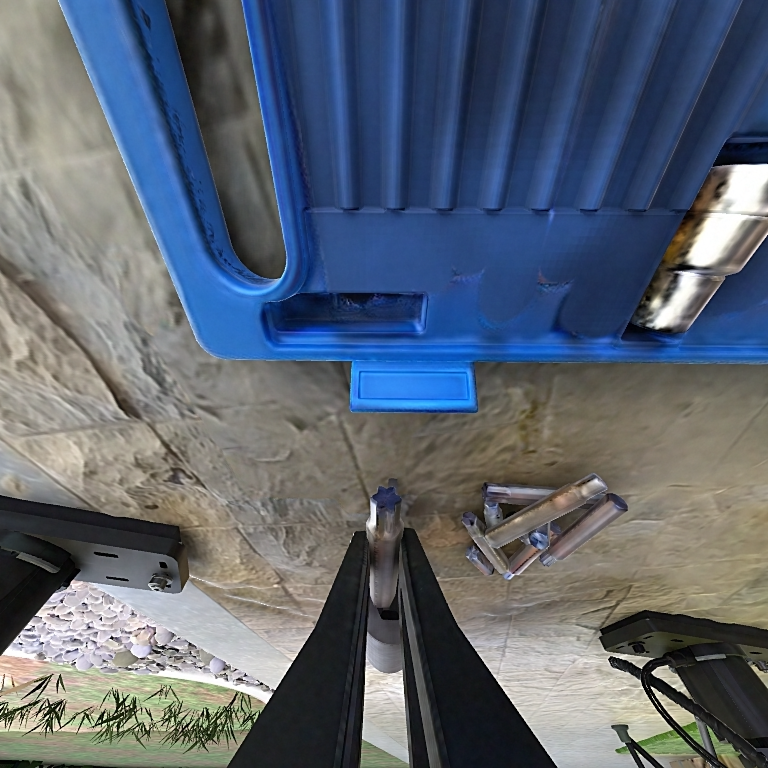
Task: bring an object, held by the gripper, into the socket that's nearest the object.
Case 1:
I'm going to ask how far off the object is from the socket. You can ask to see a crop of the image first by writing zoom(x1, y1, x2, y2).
zoom(330, 540, 430, 640)
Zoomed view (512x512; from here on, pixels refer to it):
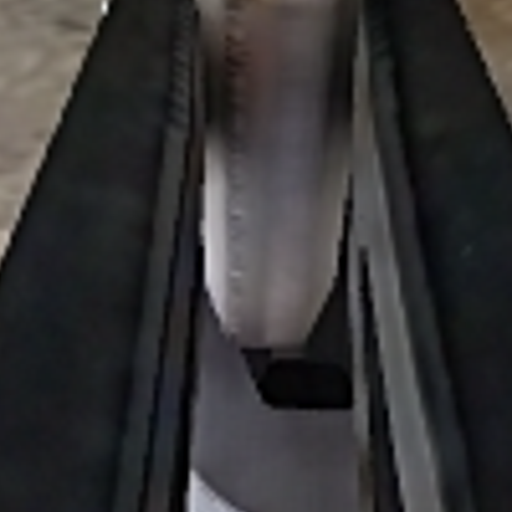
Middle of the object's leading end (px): (268, 277)
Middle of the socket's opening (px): (309, 314)
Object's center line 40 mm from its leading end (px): (276, 71)
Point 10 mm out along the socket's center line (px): (312, 263)
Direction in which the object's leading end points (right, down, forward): [-0.02, 0.80, 0.60]
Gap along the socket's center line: 1.3 mm
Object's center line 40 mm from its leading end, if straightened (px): (268, 32)
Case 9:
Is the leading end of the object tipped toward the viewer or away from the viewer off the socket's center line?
Away
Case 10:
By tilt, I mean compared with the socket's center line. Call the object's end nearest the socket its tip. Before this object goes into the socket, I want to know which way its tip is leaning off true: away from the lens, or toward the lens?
Away from the lens
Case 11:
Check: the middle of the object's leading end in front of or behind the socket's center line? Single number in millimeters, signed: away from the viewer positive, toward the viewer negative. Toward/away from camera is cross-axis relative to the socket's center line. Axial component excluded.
1.9
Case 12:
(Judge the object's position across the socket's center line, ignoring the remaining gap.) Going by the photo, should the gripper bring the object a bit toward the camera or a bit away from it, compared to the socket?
A bit toward the camera, 1.9 mm.
